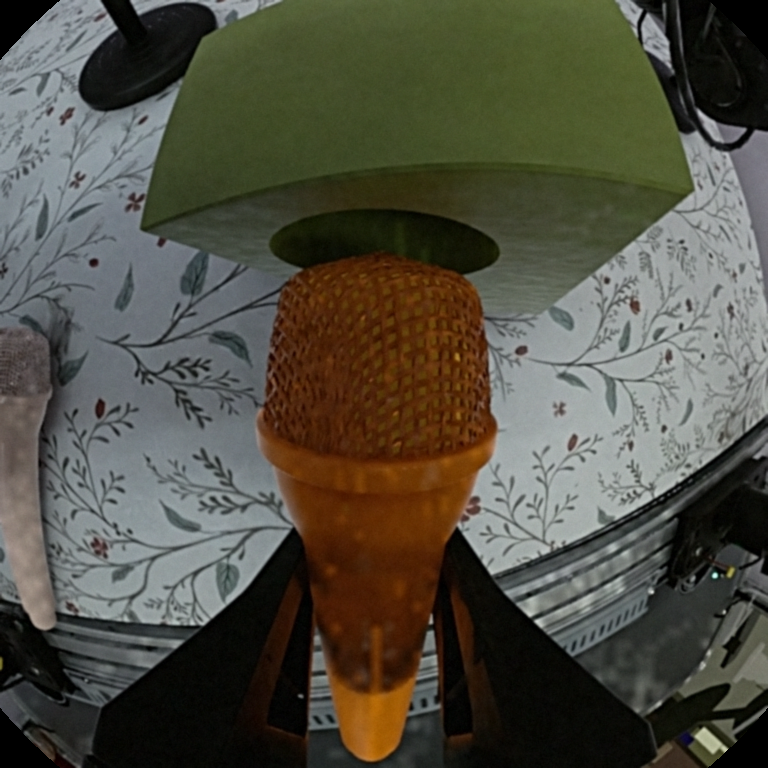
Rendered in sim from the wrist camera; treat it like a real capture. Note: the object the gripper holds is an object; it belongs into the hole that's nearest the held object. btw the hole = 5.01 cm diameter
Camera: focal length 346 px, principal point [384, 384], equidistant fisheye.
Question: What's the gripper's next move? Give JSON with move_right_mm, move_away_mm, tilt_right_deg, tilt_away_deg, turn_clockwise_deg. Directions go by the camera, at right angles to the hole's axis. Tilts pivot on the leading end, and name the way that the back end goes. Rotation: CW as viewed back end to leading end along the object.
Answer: {"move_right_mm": 0.6, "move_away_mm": 8.6, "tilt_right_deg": -1, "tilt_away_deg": -9, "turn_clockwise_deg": 0}
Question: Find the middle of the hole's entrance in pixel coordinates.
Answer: [384, 254]
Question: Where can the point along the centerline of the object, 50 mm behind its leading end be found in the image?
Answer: [375, 483]
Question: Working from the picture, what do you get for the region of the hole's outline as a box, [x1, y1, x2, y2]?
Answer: [269, 208, 499, 279]
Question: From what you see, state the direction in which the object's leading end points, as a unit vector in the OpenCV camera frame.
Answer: [0.03, -0.97, -0.24]
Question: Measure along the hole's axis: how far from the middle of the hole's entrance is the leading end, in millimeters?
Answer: 1.7 mm
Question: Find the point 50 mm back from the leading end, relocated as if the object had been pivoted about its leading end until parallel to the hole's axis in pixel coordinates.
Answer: [372, 499]
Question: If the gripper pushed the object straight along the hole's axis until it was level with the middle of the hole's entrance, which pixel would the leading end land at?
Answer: [381, 242]
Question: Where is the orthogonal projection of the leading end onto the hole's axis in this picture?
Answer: [383, 262]
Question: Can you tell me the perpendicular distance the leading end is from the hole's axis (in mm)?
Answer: 8.6 mm
